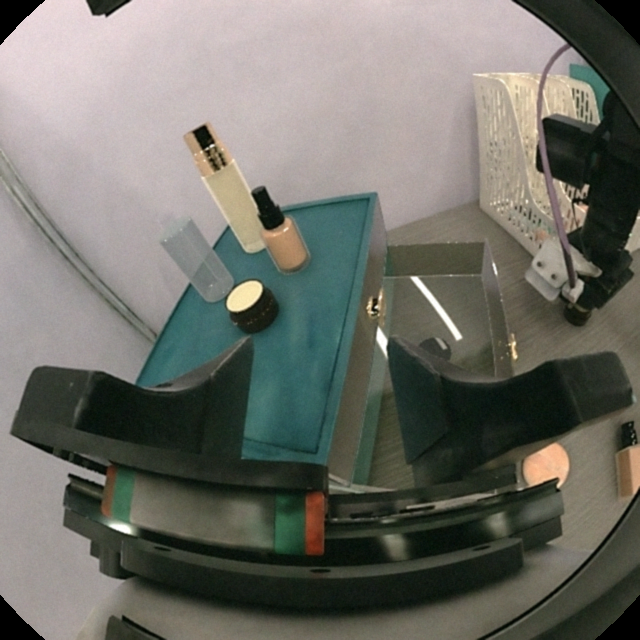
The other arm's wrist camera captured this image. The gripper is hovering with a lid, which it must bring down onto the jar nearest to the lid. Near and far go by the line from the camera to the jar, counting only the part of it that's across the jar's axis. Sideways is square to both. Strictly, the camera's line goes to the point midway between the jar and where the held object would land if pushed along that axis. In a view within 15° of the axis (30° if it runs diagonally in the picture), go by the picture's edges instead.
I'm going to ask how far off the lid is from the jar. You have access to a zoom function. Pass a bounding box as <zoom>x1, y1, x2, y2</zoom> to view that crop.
<zoom>540, 260, 640, 360</zoom>
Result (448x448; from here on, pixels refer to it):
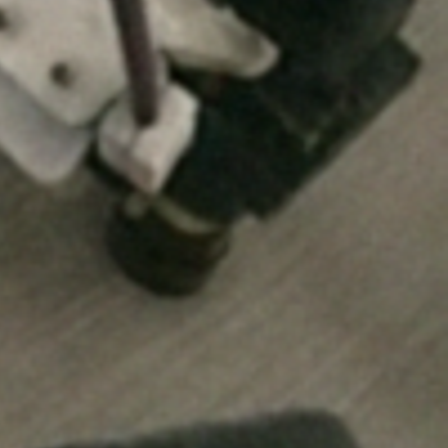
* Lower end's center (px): [198, 170]
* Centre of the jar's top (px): [187, 187]
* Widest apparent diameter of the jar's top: 117 px
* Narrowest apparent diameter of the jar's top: 80 px
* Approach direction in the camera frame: [0.31, 0.60, 0.74]
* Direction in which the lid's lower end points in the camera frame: [0.23, 0.63, 0.74]
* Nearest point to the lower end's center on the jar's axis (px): [193, 176]
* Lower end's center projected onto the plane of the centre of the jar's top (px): [193, 181]

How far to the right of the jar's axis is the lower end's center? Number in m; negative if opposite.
0.0008

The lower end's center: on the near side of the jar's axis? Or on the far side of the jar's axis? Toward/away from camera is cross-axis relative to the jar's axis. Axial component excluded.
Far side

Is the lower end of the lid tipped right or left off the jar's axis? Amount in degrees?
2° left

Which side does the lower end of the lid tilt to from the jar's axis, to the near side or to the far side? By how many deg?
5° to the near side
